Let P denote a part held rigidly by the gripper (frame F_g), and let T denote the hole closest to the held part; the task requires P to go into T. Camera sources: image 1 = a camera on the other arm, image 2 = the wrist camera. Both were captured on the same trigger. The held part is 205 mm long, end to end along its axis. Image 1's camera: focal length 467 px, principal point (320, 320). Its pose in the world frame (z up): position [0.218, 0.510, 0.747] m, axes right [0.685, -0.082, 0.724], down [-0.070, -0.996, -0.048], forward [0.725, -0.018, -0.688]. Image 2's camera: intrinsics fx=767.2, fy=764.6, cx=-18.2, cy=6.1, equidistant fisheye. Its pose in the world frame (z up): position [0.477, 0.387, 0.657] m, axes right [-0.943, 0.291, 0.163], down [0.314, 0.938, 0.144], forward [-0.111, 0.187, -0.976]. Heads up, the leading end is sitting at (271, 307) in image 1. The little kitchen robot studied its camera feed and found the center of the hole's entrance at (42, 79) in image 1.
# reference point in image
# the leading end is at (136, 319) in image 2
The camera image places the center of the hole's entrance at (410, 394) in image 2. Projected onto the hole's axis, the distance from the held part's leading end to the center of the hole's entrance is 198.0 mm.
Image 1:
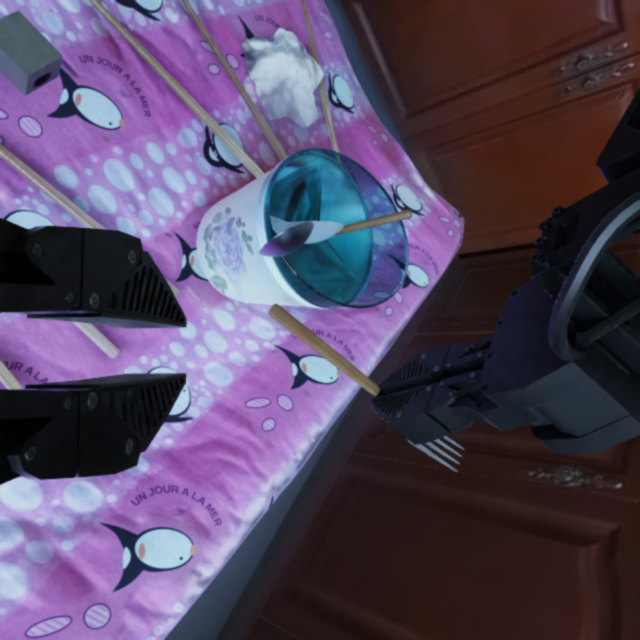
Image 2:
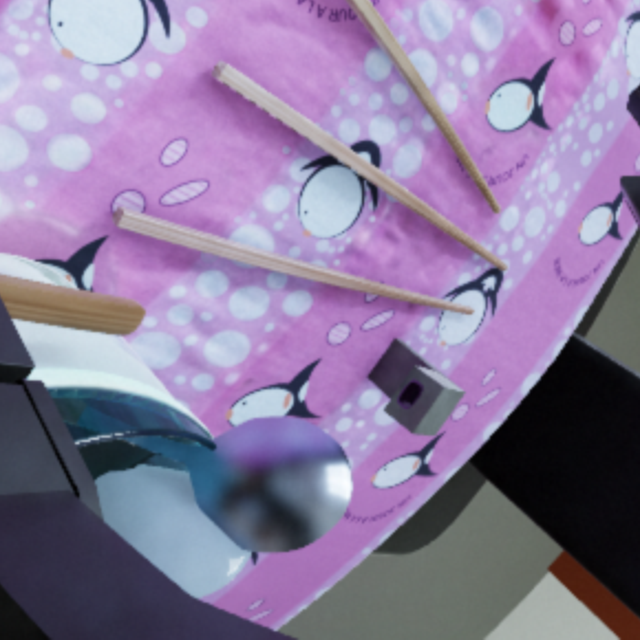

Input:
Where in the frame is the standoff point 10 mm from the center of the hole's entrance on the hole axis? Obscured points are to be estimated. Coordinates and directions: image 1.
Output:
(56, 93)
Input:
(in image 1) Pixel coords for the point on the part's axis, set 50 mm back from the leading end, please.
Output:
(322, 348)
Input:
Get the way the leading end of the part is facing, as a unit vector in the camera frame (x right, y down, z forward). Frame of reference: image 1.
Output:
[-0.75, -0.62, -0.24]
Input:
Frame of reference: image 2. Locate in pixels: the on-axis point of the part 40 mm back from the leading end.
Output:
(33, 300)
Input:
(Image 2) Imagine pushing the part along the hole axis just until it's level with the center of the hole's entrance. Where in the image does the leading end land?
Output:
(414, 394)
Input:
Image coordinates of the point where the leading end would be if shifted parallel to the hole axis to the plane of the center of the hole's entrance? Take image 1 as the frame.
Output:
(41, 78)
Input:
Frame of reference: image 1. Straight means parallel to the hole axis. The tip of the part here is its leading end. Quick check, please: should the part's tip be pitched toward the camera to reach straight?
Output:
Yes
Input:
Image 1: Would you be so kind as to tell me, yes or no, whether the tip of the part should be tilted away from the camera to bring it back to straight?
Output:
No
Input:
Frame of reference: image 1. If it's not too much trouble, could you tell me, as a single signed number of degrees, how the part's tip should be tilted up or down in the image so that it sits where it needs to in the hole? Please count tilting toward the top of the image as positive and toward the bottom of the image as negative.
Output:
+6°
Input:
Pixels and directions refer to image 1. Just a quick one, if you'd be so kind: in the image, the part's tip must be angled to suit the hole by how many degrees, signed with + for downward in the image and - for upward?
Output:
-6°
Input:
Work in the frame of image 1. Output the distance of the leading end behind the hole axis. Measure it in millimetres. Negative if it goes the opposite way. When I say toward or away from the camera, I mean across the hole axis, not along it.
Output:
-2.2
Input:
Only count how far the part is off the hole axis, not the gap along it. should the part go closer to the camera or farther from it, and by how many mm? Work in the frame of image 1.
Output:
farther from the camera, 2.2 mm
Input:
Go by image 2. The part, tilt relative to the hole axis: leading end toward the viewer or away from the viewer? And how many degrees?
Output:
away, 6 deg
